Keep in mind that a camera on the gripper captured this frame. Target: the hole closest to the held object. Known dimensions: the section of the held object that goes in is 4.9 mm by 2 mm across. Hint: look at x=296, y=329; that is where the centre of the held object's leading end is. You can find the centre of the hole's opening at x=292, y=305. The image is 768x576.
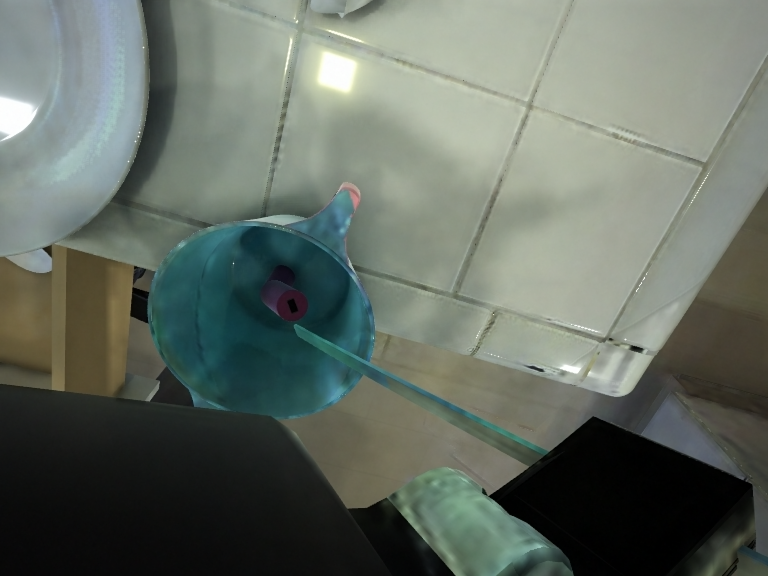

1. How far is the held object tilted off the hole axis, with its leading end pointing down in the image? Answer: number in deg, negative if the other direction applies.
1
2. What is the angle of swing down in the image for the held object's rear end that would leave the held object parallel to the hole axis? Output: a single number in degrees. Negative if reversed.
1
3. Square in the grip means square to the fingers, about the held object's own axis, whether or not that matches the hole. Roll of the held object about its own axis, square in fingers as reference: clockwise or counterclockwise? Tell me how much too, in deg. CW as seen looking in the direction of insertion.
Counterclockwise, 2 degrees
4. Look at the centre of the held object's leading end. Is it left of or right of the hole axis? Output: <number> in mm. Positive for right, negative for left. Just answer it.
-6.6
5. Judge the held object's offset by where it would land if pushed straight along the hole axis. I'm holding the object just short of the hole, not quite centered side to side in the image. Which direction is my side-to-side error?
Leftward.
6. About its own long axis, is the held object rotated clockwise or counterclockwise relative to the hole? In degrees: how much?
Counterclockwise, 1 degree
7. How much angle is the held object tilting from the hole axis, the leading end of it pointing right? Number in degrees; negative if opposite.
-6
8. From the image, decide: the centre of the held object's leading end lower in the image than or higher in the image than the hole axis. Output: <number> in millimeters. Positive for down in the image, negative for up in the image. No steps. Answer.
3.2
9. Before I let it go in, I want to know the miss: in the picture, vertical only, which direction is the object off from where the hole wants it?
Down
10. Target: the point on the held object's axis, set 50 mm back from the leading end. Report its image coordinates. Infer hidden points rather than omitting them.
x=362, y=363
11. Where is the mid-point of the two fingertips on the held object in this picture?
x=670, y=484
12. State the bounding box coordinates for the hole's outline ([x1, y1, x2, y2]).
[287, 298, 298, 313]
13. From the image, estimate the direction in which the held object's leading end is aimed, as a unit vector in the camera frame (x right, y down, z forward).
[-0.53, -0.11, 0.84]
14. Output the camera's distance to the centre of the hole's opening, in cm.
20.4 cm
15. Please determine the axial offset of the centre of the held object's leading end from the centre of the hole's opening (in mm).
30.5 mm
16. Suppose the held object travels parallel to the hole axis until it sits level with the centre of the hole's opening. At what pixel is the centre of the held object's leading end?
x=277, y=314
